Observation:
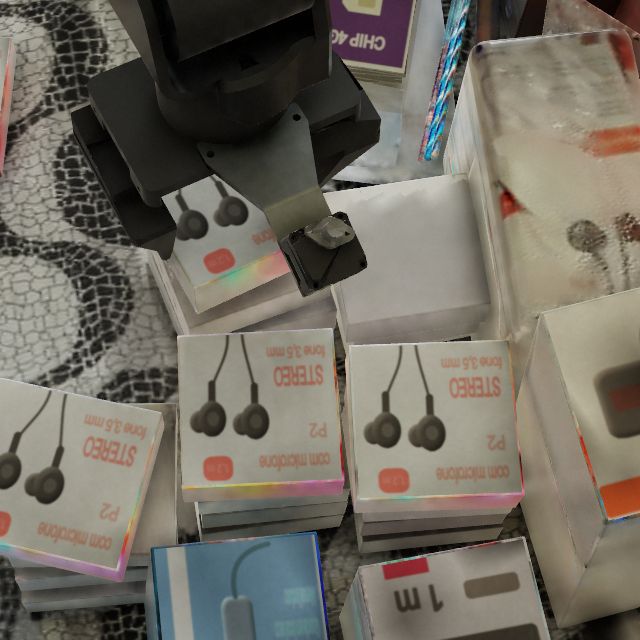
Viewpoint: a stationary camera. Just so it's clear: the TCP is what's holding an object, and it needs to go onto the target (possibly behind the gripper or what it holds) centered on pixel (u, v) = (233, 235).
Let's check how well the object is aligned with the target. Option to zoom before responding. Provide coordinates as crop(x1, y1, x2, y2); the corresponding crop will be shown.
crop(100, 40, 460, 400)
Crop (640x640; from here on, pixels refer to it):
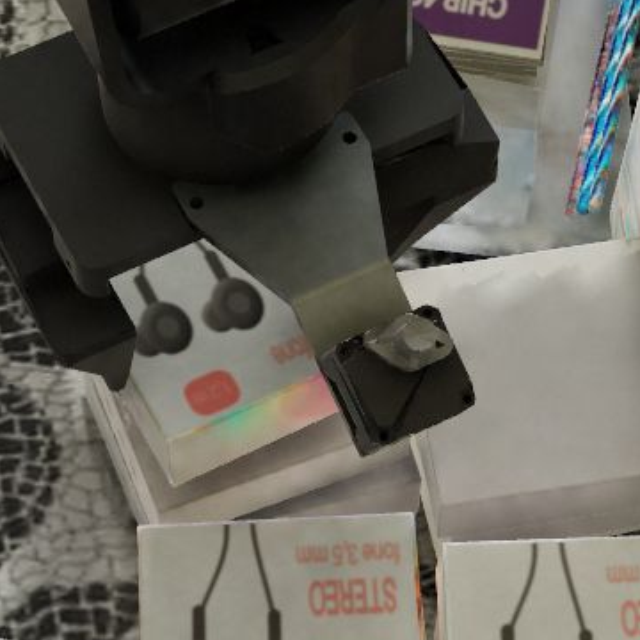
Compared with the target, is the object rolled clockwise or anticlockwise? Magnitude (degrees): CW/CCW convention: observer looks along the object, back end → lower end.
Anticlockwise, 6 degrees
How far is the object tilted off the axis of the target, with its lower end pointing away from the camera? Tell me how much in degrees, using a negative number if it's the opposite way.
-7
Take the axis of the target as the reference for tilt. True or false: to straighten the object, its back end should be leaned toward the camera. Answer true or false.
true
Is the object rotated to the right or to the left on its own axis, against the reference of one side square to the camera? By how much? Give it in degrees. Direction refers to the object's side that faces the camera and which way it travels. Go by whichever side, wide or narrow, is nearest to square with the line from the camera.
Right, 22 degrees
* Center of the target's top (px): (237, 347)
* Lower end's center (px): (236, 327)
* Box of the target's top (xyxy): [64, 191, 412, 511]
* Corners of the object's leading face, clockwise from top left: (54, 280), (296, 175), (422, 374), (173, 488)
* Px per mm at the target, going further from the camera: 3.3
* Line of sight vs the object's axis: 33 degrees
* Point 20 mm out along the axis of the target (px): (237, 315)
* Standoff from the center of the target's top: 12.7 mm
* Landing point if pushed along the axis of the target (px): (236, 346)
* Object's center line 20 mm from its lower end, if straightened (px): (237, 294)
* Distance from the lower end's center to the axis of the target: 0.2 mm
